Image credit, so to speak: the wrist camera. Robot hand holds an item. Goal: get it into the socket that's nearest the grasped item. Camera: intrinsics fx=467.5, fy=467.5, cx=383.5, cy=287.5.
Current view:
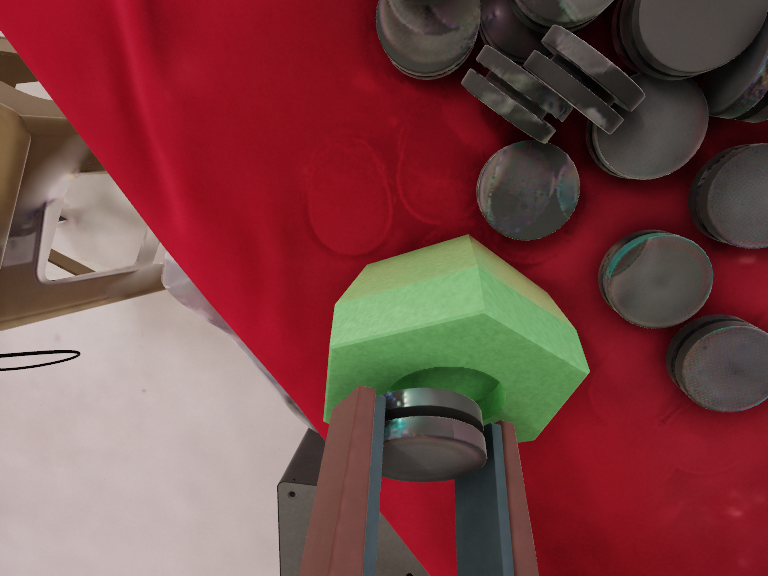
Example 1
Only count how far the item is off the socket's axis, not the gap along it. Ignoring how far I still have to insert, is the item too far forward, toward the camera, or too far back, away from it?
It's too far forward.
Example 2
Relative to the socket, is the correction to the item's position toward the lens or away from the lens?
Away from the lens
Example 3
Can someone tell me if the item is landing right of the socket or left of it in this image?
It's landing left of it.
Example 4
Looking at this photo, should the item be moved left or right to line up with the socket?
It should be moved right.
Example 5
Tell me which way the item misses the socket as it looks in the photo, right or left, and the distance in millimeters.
Left, 7 millimeters
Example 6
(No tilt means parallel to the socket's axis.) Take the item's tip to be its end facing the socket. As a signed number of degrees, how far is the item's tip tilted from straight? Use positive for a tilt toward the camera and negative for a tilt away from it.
+3°
